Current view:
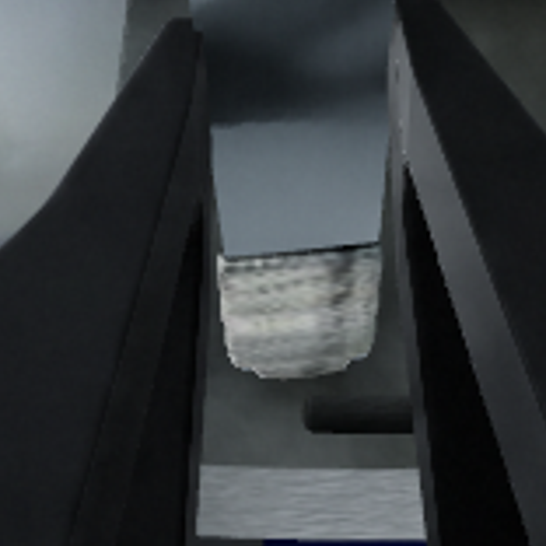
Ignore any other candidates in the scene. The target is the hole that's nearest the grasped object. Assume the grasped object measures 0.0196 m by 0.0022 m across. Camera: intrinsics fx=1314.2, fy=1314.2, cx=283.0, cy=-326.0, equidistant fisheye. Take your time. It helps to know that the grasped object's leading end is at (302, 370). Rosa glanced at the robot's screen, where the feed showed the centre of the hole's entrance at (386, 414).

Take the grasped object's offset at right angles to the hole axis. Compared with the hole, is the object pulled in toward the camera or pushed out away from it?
Pushed out
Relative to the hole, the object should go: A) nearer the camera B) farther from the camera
A
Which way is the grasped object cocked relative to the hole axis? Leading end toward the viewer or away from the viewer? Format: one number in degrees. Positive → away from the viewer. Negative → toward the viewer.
-1
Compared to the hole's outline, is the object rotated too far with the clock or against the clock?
against
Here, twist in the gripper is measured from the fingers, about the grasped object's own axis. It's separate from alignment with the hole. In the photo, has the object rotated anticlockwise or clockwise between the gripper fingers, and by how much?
It has rotated 5° anticlockwise between the fingers.
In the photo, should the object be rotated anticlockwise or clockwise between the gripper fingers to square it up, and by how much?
It should be rotated 5° clockwise between the fingers.
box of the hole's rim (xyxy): [302, 395, 469, 433]
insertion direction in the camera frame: [0.01, 0.75, 0.67]
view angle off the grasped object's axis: 19 deg
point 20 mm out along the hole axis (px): (395, 372)
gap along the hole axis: 0.4 mm
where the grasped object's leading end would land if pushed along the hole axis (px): (302, 371)
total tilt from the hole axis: 1 deg
